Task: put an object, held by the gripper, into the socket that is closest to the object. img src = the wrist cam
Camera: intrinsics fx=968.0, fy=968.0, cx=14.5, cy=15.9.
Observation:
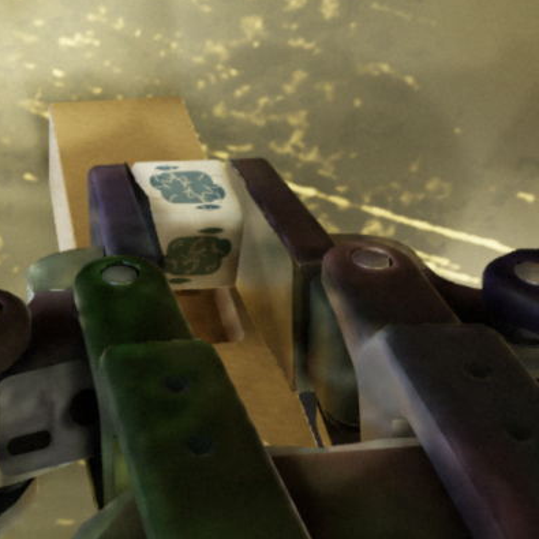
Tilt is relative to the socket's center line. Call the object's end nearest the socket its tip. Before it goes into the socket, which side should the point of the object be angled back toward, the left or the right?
It should be angled back toward the right.
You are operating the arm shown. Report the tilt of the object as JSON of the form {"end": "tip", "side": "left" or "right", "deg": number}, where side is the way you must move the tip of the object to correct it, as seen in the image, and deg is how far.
{"end": "tip", "side": "right", "deg": 2}
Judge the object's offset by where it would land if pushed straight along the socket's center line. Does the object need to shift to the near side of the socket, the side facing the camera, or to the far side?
near
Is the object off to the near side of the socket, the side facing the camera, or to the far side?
far
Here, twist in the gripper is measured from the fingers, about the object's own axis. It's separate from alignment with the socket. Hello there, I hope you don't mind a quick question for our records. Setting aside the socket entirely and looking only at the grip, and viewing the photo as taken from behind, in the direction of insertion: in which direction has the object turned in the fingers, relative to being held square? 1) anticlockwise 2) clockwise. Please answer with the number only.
1
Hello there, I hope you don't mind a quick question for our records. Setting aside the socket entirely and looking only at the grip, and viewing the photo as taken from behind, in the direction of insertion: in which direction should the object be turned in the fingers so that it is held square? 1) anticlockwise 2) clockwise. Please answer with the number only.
2
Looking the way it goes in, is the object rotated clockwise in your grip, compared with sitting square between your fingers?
No
